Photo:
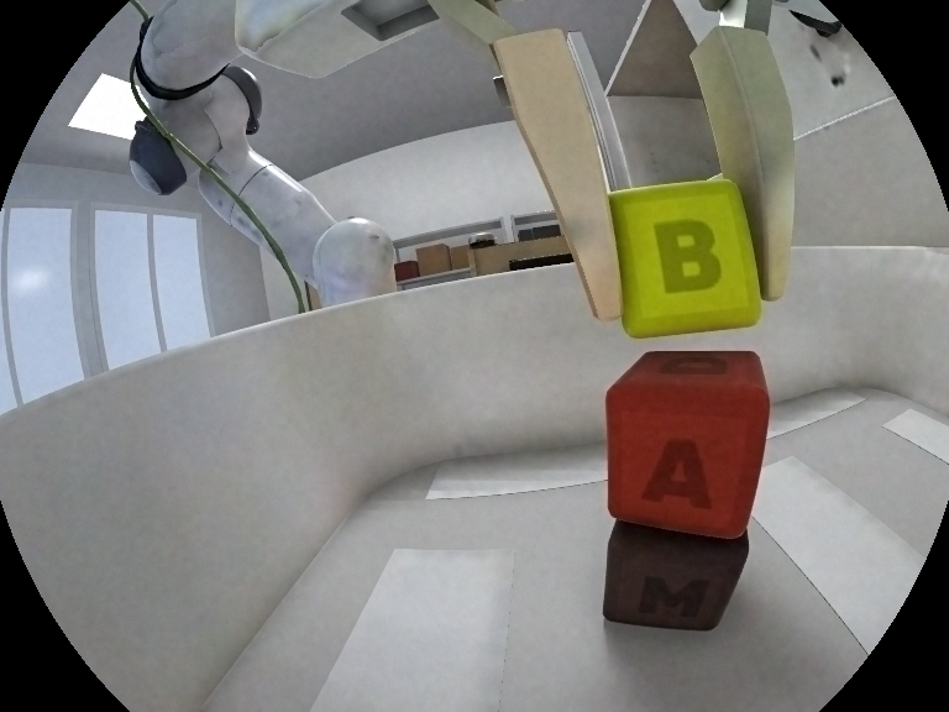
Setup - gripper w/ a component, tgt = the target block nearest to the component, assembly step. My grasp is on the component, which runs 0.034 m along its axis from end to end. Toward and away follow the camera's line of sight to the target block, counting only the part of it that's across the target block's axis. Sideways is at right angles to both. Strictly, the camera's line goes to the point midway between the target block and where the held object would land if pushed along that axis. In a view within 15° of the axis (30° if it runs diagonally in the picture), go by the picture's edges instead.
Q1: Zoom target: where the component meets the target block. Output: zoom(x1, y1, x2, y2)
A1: zoom(500, 130, 840, 470)
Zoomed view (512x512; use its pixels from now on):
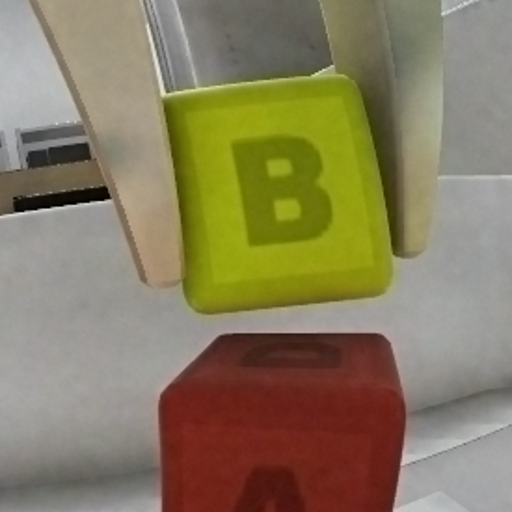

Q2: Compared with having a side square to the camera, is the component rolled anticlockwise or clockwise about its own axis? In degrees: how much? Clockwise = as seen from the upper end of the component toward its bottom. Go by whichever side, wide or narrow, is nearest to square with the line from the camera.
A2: anticlockwise, 11 deg

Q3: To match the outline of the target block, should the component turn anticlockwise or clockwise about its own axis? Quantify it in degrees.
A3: clockwise, 19 deg

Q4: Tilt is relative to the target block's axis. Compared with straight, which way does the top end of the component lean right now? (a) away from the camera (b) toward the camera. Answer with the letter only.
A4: a

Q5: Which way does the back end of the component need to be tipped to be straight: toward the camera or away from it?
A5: The back end needs to be tipped toward the camera.

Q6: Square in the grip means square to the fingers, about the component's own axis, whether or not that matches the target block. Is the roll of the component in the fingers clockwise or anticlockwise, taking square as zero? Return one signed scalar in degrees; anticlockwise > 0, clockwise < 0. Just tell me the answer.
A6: -8

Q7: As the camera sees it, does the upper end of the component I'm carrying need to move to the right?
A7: Yes

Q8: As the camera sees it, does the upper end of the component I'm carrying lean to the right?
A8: No

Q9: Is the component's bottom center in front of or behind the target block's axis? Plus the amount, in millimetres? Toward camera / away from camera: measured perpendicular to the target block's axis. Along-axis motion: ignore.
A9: behind, 15.2 mm

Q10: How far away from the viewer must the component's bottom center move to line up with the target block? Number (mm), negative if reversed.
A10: -15.2

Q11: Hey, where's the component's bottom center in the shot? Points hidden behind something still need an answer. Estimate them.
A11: [278, 301]

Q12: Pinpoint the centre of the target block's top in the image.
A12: [291, 354]

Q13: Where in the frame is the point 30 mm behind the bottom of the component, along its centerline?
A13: [251, 131]

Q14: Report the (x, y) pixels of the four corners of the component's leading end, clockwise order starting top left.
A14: [187, 305], [336, 289], [397, 296], [191, 318]

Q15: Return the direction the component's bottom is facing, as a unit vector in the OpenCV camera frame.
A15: [0.14, 0.99, 0.07]

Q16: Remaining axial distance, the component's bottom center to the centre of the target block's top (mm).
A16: 5.4 mm

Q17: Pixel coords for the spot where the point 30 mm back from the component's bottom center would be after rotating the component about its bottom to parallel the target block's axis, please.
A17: [256, 127]

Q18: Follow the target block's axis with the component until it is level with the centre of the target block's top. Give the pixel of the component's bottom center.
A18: [279, 331]
